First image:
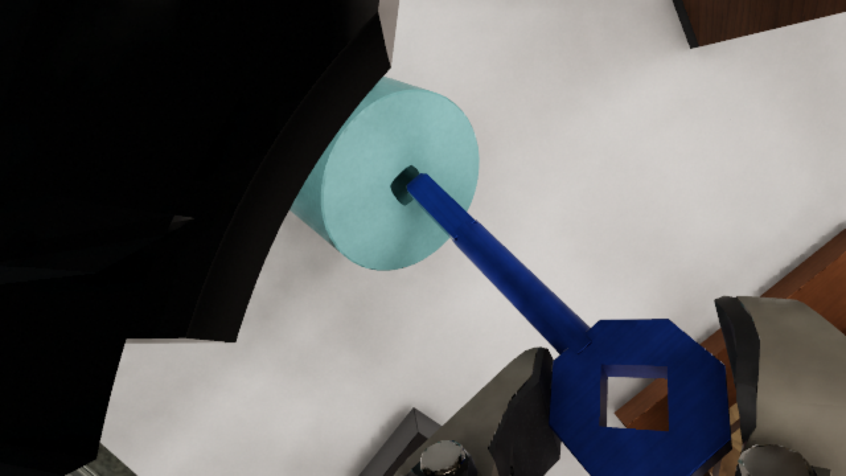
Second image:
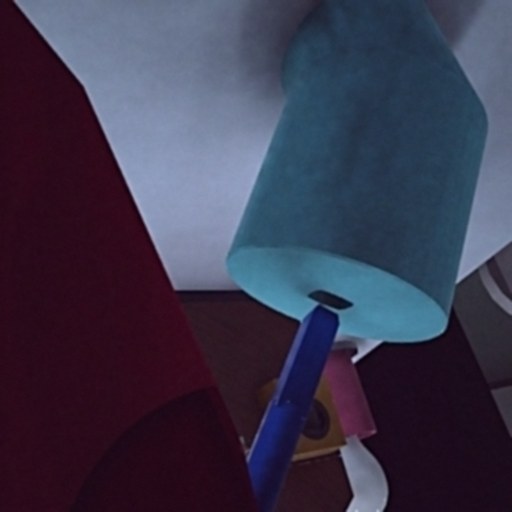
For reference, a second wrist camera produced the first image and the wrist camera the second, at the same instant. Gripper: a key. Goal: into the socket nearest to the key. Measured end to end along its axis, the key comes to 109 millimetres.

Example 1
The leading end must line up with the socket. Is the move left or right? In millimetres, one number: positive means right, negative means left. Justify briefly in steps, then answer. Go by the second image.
Leading end at (324, 312), socket at (330, 300)
Gap along the axis ≈ 3.2 mm
Pushed straight in, it lands at (327, 301)
Its miss has a component of 1.9 px left
Scale that way ≈ 3.75 px/mm
Offset = 1.9 / 3.75 = 0.5 mm
=> +0.5

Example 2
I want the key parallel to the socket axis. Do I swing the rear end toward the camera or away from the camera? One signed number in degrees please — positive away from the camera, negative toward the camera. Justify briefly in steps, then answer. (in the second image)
If it were straight, the key would be seen about 73° from end-on
It's seen about 62° from end-on
Its rear end leans 73 - 62 = 11° toward the camera, so its leading end points away from the camera
=> +11

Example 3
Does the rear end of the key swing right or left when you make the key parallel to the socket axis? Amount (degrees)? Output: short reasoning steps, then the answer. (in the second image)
Leading end at (324, 312)
30 mm back along its center line: (285, 415)
If it were straight, that would be at (291, 422)
The difference has a component of 7.2 px left
At about 4.12 px/mm, that's 7.2 / 4.12 = 1.7 mm
Its rear end leans asin(1.7 / 30) = 3° that way, so its leading end points right
=> right, 3°

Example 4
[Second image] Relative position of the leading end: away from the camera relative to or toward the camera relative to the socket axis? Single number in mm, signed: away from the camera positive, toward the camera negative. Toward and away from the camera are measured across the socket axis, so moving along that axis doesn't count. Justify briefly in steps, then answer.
The second image: leading end at (324, 312), socket at (330, 300)
The first image: leading end at (417, 184), socket at (407, 185)
Let g be the gap along the axis, d the offset away from the second image's camera, and s the offset to the right in the second image
s ≈ -0.5 mm
In the second image it looks 3.5 mm out along the axis: 0.95 g + 0.31 d = 3.5
In the first image it looks -1.7 mm across the axis (down is positive): -1.0 d - 0.03 s = -1.7
Solving: g = 3.1 mm, d = 1.7 mm
=> +1.7

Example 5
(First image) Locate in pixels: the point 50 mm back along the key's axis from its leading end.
(513, 280)

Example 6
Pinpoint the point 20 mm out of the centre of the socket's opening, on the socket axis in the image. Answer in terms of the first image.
(445, 206)

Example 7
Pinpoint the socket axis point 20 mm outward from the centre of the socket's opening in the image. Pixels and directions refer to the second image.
(308, 371)

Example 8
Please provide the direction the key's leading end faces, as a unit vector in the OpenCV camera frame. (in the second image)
[0.37, -0.78, 0.51]

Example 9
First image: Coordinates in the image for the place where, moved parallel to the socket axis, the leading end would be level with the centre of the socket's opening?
(411, 181)

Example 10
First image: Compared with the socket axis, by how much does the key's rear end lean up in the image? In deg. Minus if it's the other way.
-11

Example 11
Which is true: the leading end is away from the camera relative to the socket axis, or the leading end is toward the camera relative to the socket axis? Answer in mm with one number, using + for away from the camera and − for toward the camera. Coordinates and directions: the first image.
+0.6
